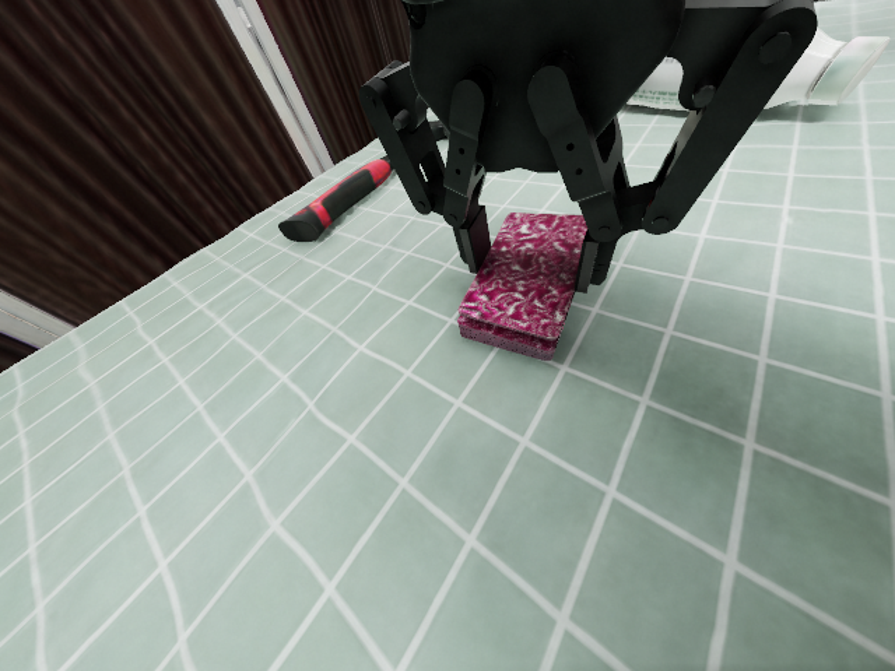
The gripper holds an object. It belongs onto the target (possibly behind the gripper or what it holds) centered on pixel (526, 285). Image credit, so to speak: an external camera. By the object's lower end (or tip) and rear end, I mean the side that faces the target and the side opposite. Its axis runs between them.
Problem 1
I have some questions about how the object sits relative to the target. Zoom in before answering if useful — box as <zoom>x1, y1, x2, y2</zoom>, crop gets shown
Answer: <zoom>360, 220, 610, 470</zoom>
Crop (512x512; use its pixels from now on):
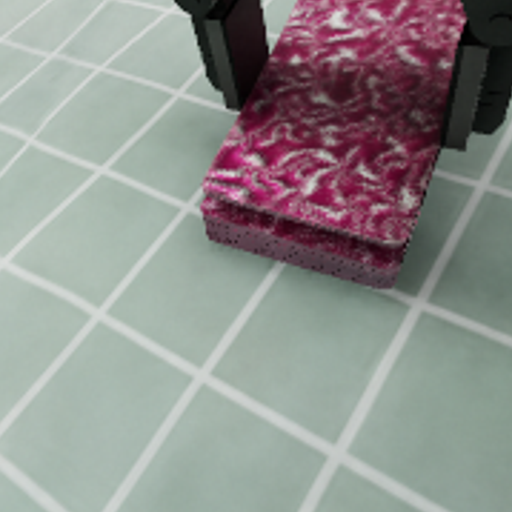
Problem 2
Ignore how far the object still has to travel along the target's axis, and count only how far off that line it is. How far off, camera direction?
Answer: 3 mm too far from the camera.
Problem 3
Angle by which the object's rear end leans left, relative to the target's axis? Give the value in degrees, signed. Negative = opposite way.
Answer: 3
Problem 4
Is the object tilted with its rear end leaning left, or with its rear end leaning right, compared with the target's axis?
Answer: Left
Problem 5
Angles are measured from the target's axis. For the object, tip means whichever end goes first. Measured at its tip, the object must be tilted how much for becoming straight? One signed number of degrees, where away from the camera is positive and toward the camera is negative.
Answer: -9°
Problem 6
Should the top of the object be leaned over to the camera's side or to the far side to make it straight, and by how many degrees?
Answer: To the far side, 9 degrees.
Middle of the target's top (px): (341, 135)
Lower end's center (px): (346, 101)
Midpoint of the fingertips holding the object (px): (346, 102)
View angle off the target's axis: 47°
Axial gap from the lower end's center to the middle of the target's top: 11 mm
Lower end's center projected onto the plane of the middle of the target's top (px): (345, 129)
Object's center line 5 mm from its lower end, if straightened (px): (346, 88)
